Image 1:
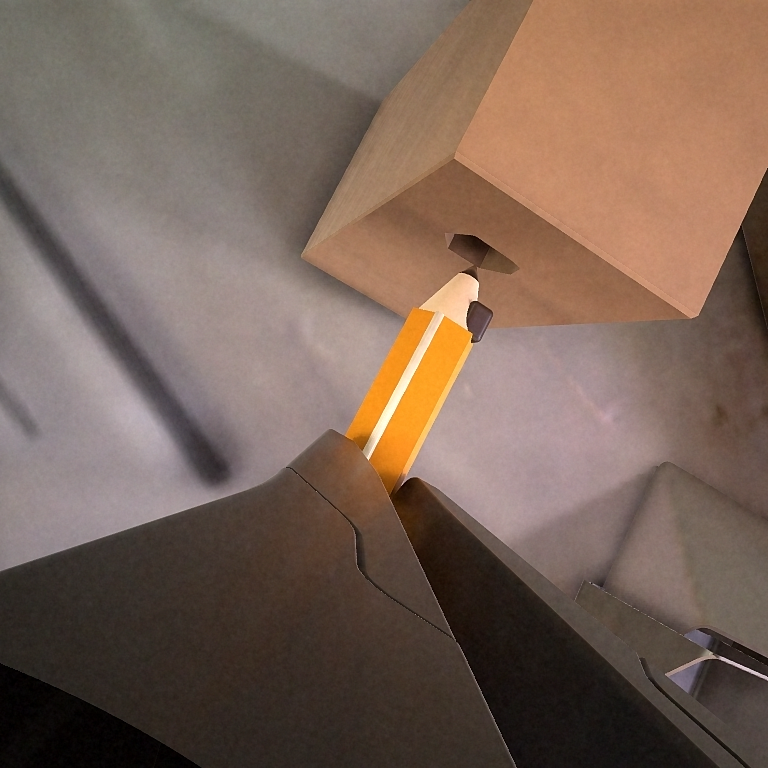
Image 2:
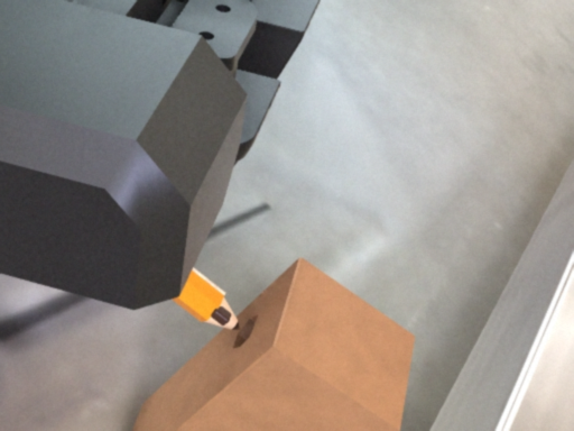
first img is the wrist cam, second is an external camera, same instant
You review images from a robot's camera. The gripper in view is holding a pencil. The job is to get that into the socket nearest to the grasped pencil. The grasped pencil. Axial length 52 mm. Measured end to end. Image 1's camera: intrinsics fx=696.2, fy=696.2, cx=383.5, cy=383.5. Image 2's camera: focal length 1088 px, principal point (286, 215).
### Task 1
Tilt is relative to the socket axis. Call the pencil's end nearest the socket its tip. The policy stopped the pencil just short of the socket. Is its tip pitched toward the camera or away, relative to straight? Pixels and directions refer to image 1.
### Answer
Its tip is pitched away from the camera.
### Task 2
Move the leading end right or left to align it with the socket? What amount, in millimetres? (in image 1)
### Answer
0 mm
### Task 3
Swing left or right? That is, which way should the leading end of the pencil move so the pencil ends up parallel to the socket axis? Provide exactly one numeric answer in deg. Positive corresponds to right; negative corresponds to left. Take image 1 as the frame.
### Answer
-0.8
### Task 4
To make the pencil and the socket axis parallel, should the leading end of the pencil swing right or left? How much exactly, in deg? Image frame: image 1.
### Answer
left, 0.8°
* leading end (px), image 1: (476, 263)
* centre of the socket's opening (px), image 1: (479, 254)
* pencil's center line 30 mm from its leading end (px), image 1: (374, 458)
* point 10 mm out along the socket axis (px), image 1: (447, 318)
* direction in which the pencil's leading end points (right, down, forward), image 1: [0.46, -0.87, 0.16]
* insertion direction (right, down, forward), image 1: [0.45, -0.89, 0.09]
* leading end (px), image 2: (240, 330)
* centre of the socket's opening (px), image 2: (245, 332)
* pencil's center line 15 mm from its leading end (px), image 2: (198, 297)
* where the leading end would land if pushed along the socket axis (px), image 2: (245, 332)
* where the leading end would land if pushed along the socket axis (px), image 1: (480, 254)
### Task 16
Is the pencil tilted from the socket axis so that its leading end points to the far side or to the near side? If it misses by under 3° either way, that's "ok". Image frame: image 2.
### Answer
ok
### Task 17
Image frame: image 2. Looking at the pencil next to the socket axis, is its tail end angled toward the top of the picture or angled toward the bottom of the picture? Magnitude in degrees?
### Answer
up, 4.2°
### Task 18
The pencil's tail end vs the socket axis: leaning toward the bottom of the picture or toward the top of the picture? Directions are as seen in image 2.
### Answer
up
